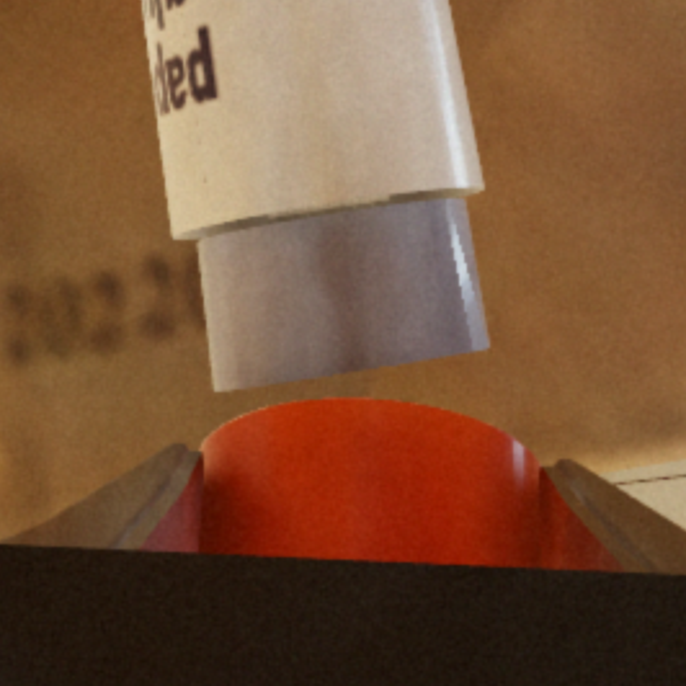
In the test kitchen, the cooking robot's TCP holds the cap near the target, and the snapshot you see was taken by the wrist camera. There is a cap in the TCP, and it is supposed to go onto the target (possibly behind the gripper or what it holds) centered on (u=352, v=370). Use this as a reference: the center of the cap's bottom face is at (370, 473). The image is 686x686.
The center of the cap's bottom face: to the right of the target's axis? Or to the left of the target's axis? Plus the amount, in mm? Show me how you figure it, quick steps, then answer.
Leading end at (370, 473), target at (352, 370)
Gap along the axis ≈ 7.3 mm
Pushed straight on, it lands at (355, 369)
Its miss has a component of 2.8 px right
Scale that way ≈ 12.79 px/mm
Offset = 2.8 / 12.79 = 0.2 mm
Answer: Right, 0.2 mm

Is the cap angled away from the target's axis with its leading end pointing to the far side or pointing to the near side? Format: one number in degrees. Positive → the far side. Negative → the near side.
25

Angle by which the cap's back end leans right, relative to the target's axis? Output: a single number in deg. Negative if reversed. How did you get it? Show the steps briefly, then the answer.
Leading end at (370, 473)
10 mm back along its center line: (365, 617)
If it were straight, that would be at (391, 623)
The difference has a component of 24.9 px left
At about 13.59 px/mm, that's 24.9 / 13.59 = 1.8 mm
Its back end leans asin(1.8 / 10) = 10° that way, so its leading end points right
Answer: -10
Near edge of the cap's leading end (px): (375, 396)
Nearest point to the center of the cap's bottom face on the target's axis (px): (367, 473)
